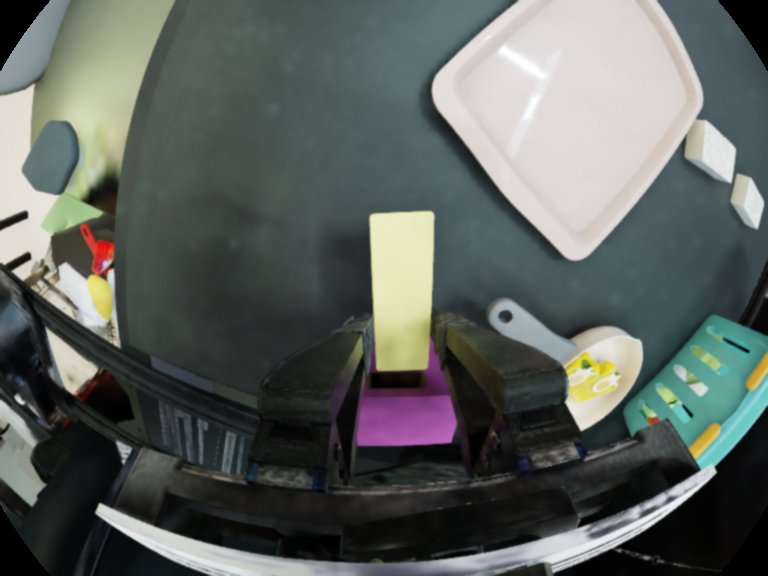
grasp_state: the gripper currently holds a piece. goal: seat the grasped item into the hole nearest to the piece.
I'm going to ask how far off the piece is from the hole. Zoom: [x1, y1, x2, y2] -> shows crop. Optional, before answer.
[200, 180, 500, 480]
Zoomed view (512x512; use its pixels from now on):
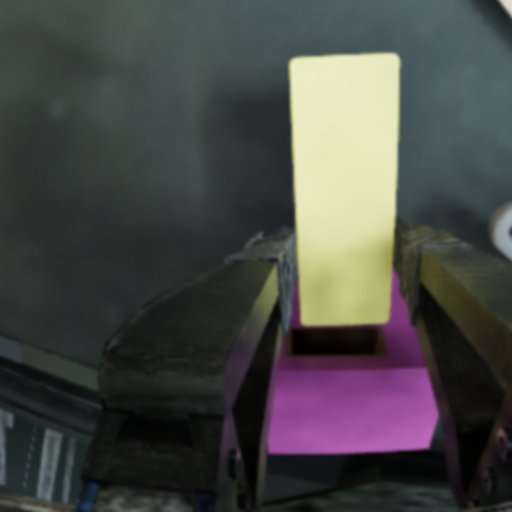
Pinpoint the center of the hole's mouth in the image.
(335, 341)
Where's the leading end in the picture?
(344, 317)
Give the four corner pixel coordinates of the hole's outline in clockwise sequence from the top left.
(291, 328), (377, 328), (382, 354), (291, 355)
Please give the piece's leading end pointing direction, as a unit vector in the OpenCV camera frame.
[0.03, 0.94, 0.34]
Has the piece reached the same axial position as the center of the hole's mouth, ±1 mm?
no
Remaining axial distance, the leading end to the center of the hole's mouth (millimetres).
11.6 mm
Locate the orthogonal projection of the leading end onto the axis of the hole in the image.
(337, 313)
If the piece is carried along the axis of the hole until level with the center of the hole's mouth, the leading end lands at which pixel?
(342, 345)
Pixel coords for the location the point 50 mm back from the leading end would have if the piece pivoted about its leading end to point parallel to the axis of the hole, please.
(355, 162)
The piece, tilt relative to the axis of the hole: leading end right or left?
right
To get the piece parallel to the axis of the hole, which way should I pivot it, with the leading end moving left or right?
left
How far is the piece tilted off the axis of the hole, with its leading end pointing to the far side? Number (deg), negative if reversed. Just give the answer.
-5
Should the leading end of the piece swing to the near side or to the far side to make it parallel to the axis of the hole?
far side
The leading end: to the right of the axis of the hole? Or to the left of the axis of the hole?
right
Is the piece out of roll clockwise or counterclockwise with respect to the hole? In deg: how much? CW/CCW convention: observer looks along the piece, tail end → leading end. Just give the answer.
clockwise, 2 deg
